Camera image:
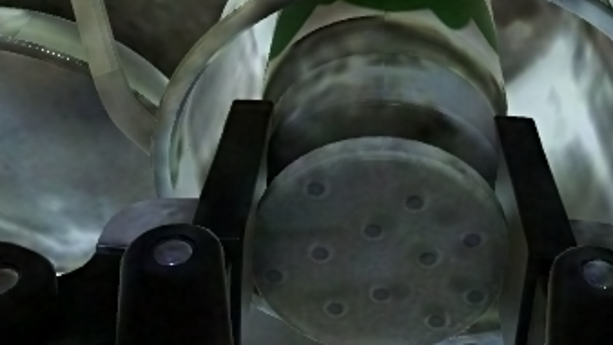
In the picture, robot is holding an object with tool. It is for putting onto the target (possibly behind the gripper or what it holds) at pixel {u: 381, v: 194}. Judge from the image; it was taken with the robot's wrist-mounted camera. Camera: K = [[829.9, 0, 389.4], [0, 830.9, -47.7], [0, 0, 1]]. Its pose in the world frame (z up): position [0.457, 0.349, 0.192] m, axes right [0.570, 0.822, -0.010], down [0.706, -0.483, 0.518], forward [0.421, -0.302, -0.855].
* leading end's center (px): (379, 238)
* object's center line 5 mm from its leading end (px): (379, 262)
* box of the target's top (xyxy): [258, 101, 504, 274]
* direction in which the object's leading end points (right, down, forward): [0.00, -0.40, 0.91]
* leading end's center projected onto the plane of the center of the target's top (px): (381, 182)
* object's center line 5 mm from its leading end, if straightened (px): (378, 265)
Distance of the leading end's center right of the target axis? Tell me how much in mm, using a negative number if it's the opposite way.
0
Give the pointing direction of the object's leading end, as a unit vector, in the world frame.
[0.10, -0.08, -0.99]
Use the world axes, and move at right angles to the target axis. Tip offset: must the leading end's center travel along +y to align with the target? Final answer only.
no
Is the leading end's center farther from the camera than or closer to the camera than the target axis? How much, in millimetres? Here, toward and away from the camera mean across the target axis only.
3 mm closer
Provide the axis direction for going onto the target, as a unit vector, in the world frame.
[0.00, 0.00, -1.00]
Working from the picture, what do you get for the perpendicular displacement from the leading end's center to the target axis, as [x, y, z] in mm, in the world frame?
[2.5, -1.6, 0.0]
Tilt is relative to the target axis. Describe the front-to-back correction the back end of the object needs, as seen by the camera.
Leaning away from the camera
